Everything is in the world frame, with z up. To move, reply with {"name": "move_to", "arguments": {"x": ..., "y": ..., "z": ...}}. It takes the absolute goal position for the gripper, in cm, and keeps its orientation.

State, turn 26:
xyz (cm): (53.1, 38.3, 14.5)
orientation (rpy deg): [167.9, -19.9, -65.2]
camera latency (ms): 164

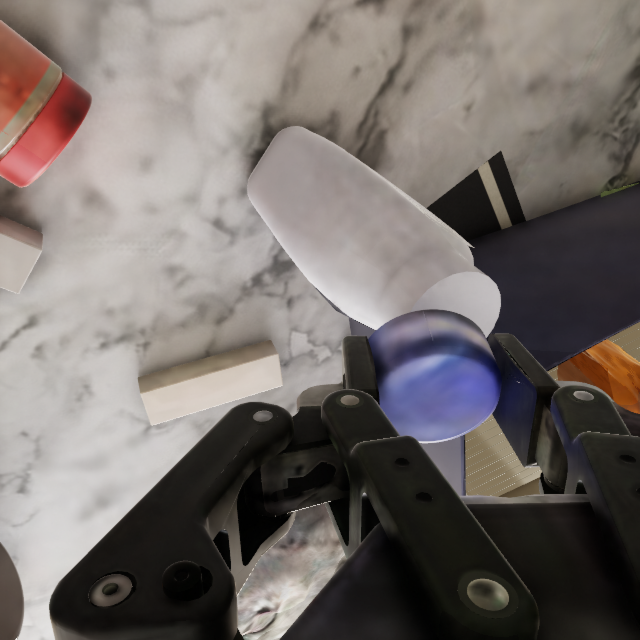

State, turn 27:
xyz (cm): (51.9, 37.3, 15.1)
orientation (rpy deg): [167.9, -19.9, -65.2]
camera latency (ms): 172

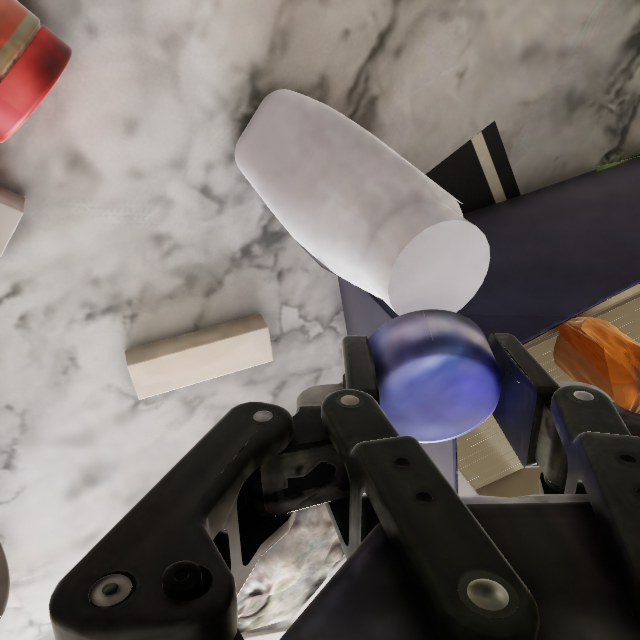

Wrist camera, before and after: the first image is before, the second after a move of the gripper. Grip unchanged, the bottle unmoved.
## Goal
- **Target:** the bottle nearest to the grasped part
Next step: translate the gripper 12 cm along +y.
{"name": "move_to", "arguments": {"x": 51.9, "y": 49.3, "z": 15.1}}
